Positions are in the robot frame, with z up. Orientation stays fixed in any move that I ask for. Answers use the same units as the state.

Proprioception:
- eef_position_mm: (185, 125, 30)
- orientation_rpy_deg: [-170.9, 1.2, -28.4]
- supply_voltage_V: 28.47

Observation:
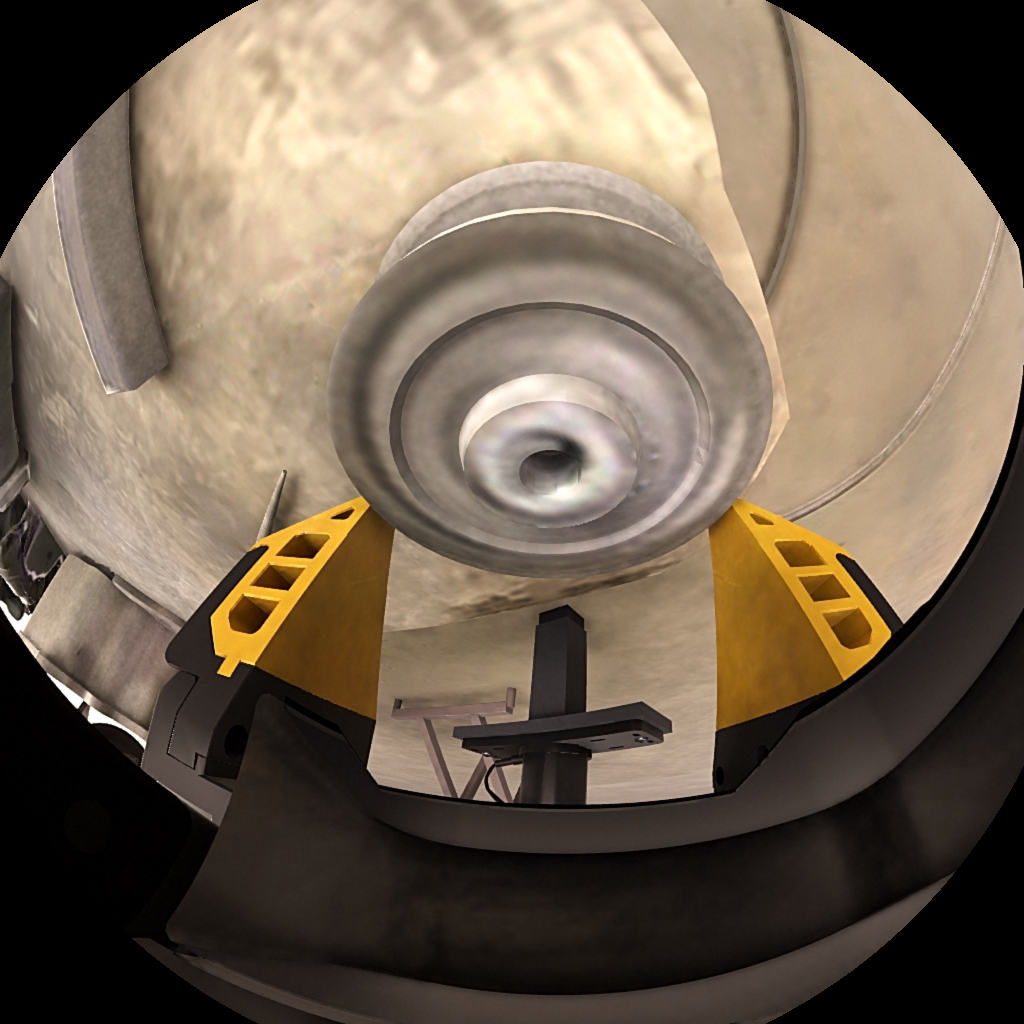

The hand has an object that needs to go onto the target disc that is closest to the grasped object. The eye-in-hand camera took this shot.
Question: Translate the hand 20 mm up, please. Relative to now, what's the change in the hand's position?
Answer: (0, 0, 20)
